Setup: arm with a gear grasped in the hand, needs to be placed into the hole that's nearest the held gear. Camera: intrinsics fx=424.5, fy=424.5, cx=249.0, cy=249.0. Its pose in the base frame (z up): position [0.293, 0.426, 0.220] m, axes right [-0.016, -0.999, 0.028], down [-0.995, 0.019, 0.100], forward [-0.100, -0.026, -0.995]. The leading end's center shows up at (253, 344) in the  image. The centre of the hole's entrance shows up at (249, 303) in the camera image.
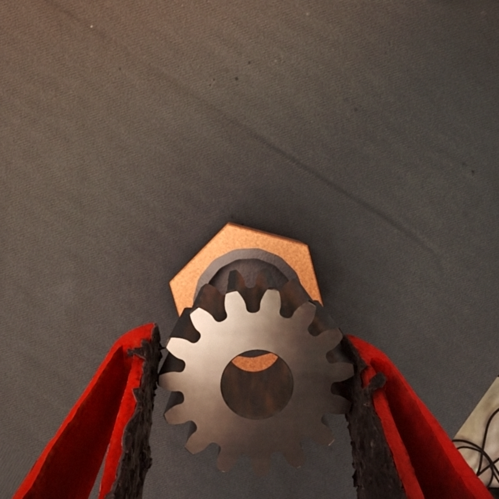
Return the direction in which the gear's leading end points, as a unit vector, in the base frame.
[0.01, -0.01, -1.00]
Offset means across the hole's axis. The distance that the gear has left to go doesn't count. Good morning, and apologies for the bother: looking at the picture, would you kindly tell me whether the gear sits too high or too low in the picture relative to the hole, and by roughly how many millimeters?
Too high, by 9.6 mm
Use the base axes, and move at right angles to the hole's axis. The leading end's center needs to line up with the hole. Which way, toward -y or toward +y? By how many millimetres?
-y, 1.2 mm
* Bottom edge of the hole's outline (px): (249, 347)
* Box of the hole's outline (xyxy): [203, 258, 294, 347]
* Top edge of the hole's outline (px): (249, 257)
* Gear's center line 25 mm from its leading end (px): (257, 383)
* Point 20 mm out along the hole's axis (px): (250, 313)
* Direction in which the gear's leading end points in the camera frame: [-0.02, -0.11, 0.99]
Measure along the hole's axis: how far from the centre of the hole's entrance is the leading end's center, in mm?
Unclear when looking along the axis: roughly 77 to 99 mm. A look from the side would help.
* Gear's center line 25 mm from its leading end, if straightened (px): (257, 382)
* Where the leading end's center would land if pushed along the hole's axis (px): (246, 283)
